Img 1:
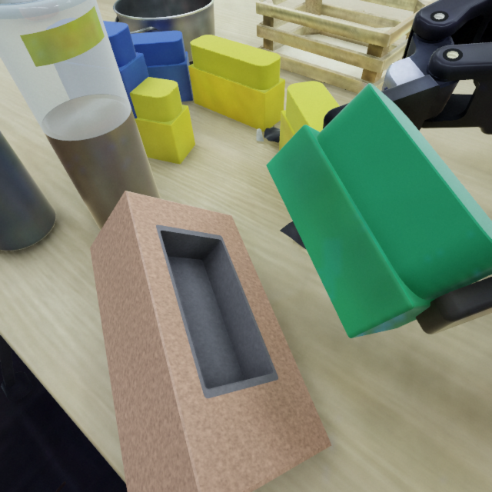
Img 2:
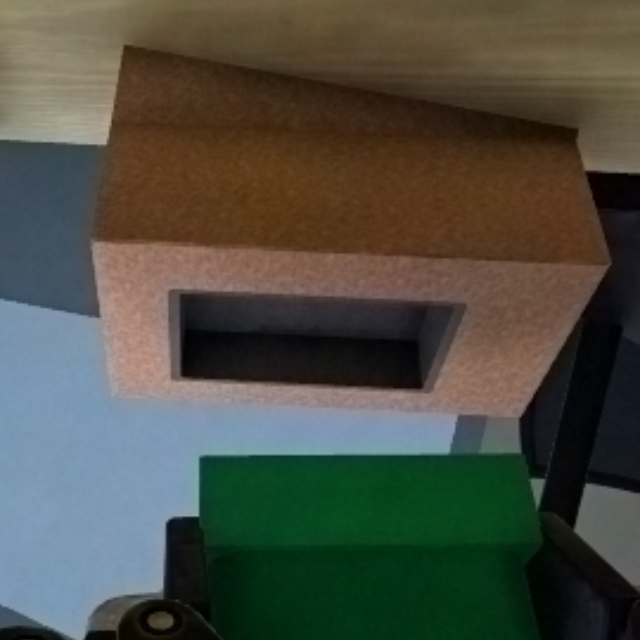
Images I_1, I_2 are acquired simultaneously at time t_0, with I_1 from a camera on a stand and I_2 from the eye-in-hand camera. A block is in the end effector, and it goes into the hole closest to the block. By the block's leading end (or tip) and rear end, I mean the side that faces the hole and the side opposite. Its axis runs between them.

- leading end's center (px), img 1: [329, 243]
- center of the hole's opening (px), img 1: [215, 299]
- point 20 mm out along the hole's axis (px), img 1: [245, 271]
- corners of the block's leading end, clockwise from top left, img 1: [265, 163], [317, 182], [398, 327], [349, 338]
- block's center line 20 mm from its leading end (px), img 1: [380, 207]
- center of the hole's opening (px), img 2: [308, 344]
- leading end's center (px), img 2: [350, 491]
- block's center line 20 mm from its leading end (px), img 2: [360, 582]
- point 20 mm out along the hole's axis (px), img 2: [309, 409]
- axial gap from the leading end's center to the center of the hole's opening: 49 mm
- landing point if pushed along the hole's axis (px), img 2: [341, 314]
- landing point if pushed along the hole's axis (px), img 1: [242, 313]
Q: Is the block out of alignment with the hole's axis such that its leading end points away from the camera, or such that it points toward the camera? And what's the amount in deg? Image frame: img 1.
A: away, 3 degrees
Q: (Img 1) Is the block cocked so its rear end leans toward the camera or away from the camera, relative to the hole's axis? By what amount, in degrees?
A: toward, 3 degrees
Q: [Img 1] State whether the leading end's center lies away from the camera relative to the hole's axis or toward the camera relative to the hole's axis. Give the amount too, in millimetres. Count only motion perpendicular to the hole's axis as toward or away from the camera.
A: away, 7 mm
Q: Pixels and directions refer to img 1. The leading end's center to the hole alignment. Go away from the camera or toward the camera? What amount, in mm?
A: toward, 7 mm
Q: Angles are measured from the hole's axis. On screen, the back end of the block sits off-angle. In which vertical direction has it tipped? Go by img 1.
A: Down
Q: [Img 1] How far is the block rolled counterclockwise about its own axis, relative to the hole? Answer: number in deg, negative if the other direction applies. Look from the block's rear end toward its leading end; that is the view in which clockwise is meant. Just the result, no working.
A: +1
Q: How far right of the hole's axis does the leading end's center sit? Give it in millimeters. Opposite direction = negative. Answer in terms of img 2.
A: +8
